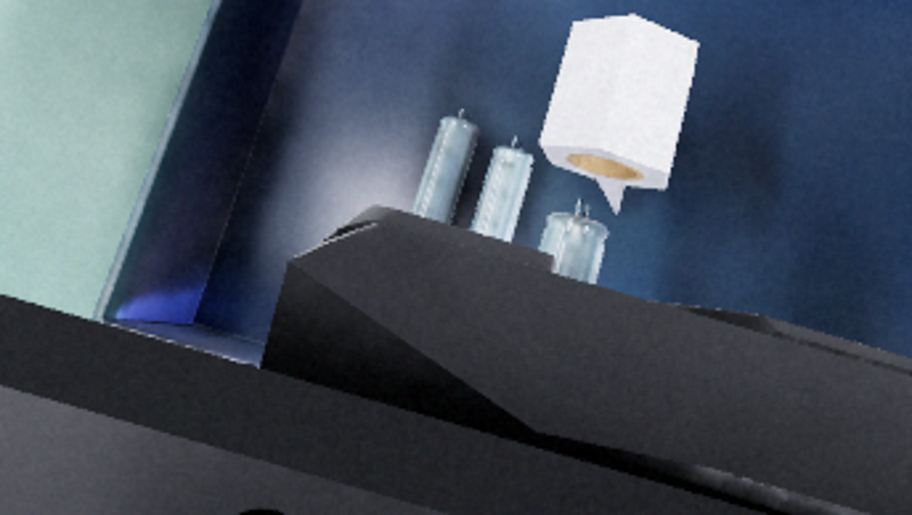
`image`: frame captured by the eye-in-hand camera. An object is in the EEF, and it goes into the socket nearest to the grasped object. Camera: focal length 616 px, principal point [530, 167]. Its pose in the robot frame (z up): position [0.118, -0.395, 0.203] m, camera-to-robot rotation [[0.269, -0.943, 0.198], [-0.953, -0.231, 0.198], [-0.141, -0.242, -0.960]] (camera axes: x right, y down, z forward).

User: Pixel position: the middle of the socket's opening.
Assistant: [604, 167]
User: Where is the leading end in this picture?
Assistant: [584, 201]
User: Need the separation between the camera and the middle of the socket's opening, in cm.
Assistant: 14.2 cm
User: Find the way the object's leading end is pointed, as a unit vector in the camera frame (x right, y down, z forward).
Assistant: [0.27, -0.95, 0.18]
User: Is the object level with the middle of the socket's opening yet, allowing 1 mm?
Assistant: No
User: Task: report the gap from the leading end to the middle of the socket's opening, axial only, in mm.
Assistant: 9.4 mm
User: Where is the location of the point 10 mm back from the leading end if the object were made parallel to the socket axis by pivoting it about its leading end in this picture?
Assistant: [572, 245]
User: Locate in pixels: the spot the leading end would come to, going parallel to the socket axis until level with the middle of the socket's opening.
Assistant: [594, 161]
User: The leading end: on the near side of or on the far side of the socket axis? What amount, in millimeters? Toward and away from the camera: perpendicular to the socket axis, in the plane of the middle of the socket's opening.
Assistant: Can't tell exactly from this view: somewhere between 9.0 mm to the near side and 3.0 mm to the far side. A closer look or another angle would help.
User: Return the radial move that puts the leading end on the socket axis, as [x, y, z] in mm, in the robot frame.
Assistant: [0.0, -2.0, -3.9]
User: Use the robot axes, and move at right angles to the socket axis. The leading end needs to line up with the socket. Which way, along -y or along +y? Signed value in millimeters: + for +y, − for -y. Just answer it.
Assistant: -2.0
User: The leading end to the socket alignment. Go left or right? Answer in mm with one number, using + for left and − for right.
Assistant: -2.4
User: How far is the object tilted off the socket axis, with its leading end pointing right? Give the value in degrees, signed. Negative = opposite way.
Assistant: 0
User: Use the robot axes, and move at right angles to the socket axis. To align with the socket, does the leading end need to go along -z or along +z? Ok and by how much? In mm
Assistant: Can't tell exactly from this view: somewhere between 13.0 mm -z and 2.0 mm -z. A closer look or another angle would help.
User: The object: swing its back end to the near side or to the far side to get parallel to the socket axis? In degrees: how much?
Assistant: Near side, 1 degree
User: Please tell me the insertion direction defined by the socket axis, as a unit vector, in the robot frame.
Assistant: [1.00, 0.00, 0.00]
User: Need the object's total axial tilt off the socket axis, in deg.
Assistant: 1 degree
